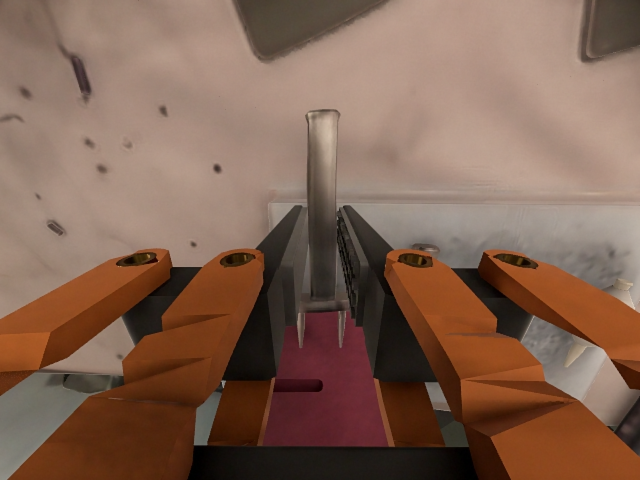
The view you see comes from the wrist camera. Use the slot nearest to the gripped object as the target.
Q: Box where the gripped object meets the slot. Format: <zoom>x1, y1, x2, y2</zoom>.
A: <zoom>110, 190, 400, 480</zoom>
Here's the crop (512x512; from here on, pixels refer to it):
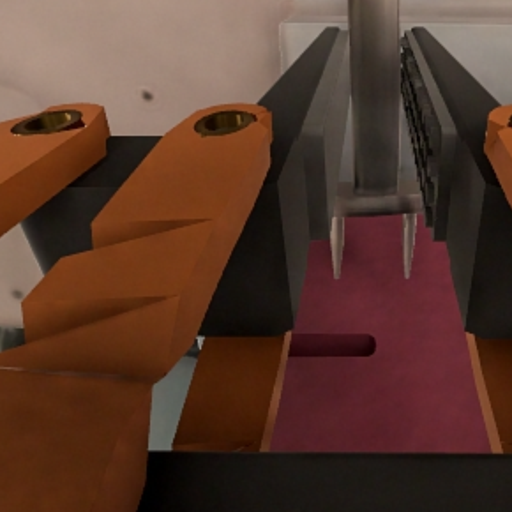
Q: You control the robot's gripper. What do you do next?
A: Tilt the gripped object's tail end 7° toward the camera, pivoting on its leading end. Move the gripped object 14.9 mm left and 15.8 mm toward the camera. Then slide it straight in.
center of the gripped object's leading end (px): (371, 277)
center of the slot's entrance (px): (327, 345)
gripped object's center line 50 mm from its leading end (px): (371, 140)
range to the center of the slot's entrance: 13.8 cm
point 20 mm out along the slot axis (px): (325, 295)
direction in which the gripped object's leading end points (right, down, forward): [0.00, 0.98, 0.19]
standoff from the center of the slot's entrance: 9.6 mm
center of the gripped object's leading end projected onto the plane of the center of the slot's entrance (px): (371, 299)
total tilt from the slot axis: 7°
